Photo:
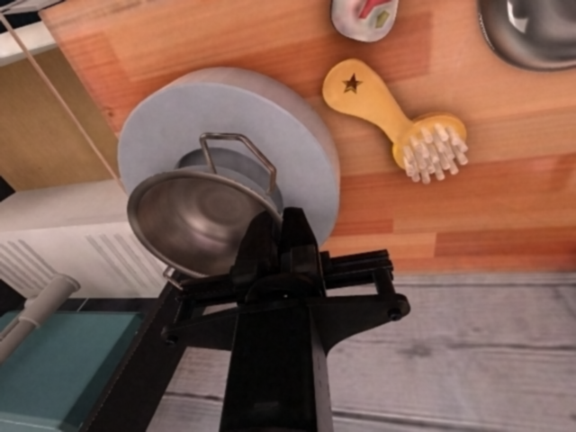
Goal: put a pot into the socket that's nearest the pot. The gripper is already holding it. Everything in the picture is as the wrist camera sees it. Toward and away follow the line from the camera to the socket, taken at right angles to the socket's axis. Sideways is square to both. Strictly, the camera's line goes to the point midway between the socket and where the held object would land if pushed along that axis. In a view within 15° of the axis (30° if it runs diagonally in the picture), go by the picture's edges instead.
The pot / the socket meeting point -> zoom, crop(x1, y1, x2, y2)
crop(150, 60, 360, 270)
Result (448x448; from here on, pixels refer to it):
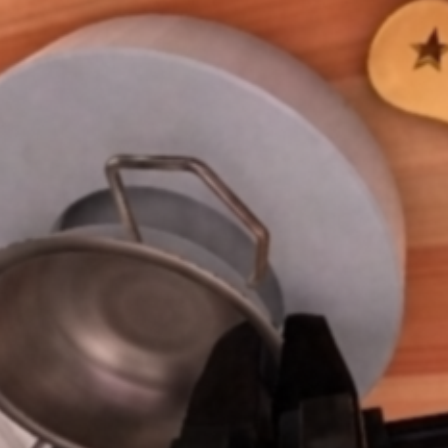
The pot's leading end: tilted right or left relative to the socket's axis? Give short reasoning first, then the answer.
Leading end at x=157, y=309
20 mm back along its center line: x=138, y=356
If it were straight, that would be at x=134, y=352
The difference has a component of 5.2 px right
At about 3.61 px/mm, that's 5.2 / 3.61 = 1.4 mm
Its back end leans asin(1.4 / 20) = 4° that way, so its leading end points left
Final answer: left
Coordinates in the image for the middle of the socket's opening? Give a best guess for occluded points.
x=163, y=299
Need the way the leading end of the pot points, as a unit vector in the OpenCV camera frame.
[0.11, -0.69, 0.72]
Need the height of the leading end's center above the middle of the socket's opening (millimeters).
6.0 mm
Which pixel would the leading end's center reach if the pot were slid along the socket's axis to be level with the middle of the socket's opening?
x=163, y=298
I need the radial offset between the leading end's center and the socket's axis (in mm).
0.7 mm
